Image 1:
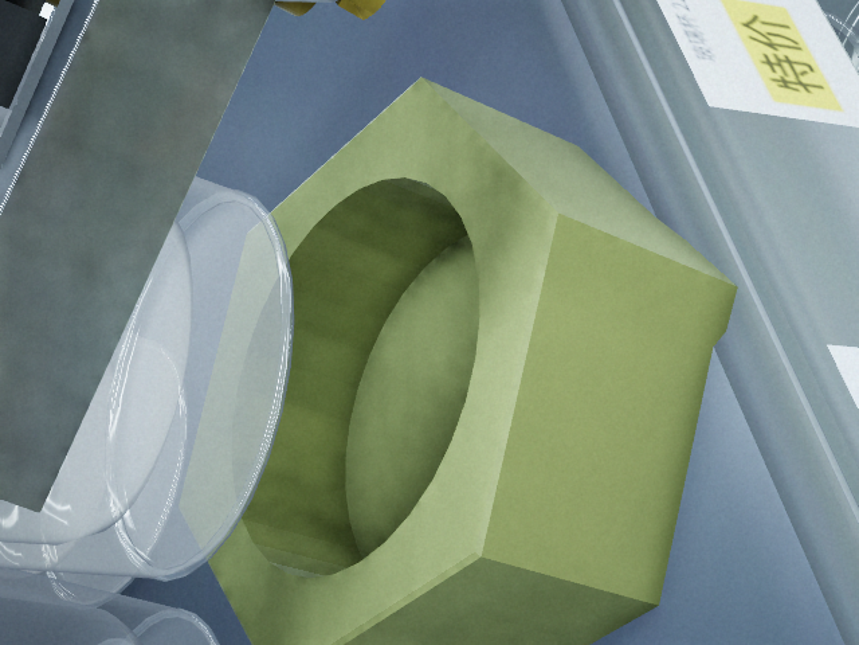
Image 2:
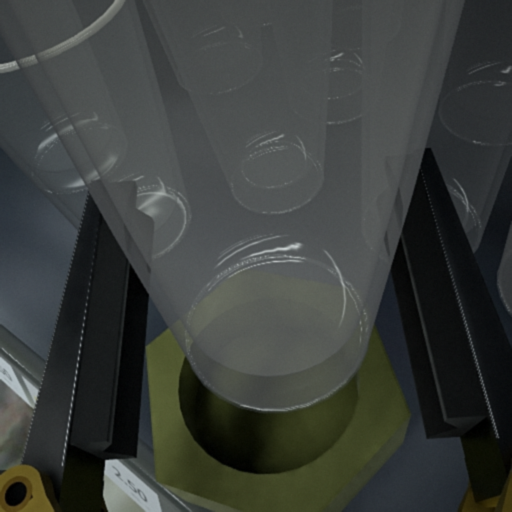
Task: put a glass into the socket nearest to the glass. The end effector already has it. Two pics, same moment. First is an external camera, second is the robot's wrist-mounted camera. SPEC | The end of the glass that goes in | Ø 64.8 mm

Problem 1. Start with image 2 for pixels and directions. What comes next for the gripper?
Swing the glass's back end 5° left and 4° toward the camera, pivoting on its leading end. Move the glass 8.4 mm left and 7.2 mm toward the camera. Then slide it straight in.
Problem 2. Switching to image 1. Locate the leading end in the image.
(203, 385)
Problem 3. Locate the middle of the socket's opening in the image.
(346, 373)
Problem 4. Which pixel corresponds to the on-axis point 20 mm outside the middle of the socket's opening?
(243, 340)
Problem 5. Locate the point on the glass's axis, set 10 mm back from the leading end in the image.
(145, 373)
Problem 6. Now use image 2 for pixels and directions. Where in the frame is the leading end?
(275, 327)
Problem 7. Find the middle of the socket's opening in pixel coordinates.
(266, 376)
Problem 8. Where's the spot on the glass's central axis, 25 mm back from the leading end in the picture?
(270, 282)
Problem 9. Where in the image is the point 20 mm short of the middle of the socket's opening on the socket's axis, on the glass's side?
(258, 353)
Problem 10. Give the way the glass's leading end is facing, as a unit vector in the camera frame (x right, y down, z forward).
[0.10, 0.65, 0.76]
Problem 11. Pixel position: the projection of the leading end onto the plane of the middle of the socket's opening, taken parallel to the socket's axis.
(282, 352)
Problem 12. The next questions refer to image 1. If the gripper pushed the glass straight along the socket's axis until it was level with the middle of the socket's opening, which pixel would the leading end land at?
(309, 418)
